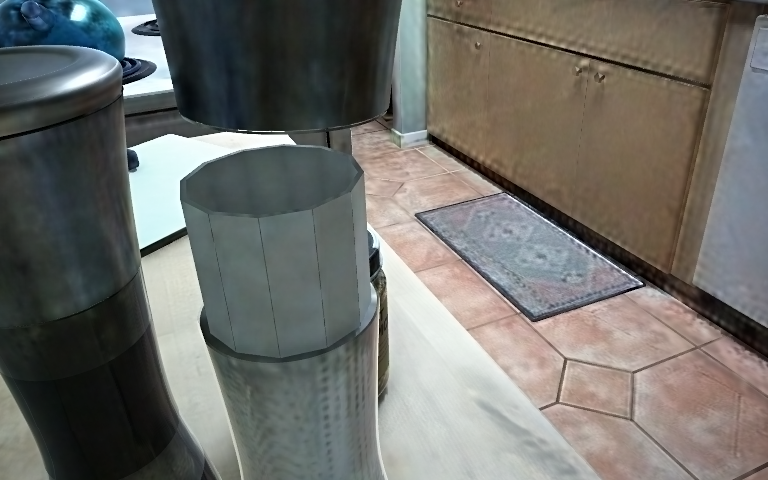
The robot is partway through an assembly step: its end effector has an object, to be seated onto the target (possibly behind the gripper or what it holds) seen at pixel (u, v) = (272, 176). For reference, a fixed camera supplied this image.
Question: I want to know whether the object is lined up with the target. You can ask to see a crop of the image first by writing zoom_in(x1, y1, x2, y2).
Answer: zoom_in(140, 0, 540, 400)
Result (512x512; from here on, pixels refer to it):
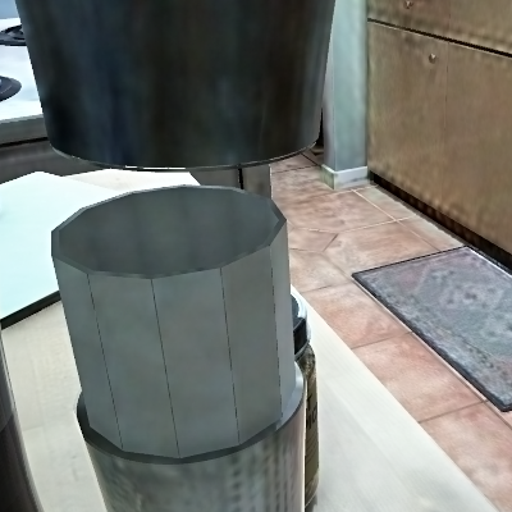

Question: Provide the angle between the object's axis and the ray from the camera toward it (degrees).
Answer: 77 degrees

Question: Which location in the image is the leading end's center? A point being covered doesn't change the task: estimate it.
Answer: (187, 136)

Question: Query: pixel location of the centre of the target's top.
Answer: (169, 225)

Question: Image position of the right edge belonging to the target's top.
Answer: (284, 212)

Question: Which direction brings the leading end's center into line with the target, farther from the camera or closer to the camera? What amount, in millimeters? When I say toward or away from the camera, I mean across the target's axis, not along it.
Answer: Closer, 7 mm

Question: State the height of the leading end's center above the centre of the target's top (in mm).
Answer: 14 mm

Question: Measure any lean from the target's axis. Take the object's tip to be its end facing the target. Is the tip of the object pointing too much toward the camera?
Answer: Yes

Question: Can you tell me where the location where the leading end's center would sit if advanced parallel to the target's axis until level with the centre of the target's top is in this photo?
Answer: (196, 208)

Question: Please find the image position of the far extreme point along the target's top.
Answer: (165, 185)
